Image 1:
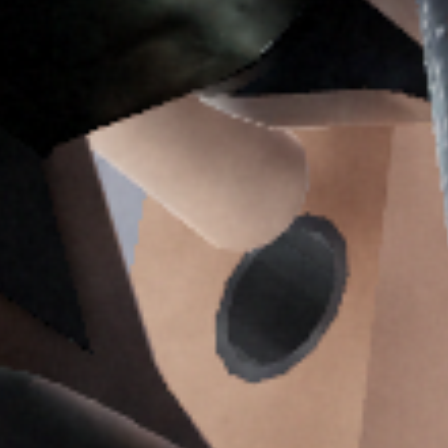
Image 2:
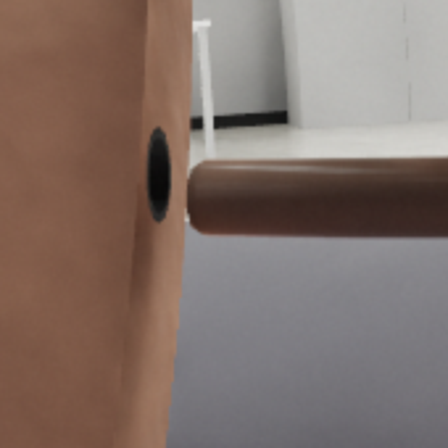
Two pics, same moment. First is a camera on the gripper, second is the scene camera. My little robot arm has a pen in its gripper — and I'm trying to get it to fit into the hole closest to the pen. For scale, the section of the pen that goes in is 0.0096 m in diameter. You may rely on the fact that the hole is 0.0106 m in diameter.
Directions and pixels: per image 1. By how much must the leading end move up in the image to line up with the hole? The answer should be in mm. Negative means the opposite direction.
-5
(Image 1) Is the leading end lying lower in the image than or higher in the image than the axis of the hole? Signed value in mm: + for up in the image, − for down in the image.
+5
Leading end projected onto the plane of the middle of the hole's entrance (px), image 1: [320, 238]
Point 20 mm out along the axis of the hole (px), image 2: [308, 172]
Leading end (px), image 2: [194, 197]
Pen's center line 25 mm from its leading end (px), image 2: [394, 197]
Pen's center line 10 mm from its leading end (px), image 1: [173, 123]
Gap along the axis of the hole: 6 mm
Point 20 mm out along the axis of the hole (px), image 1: [82, 157]
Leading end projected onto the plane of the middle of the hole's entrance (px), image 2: [151, 197]
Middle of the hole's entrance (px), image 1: [280, 296]
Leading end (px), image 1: [265, 199]
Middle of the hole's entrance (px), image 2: [159, 174]
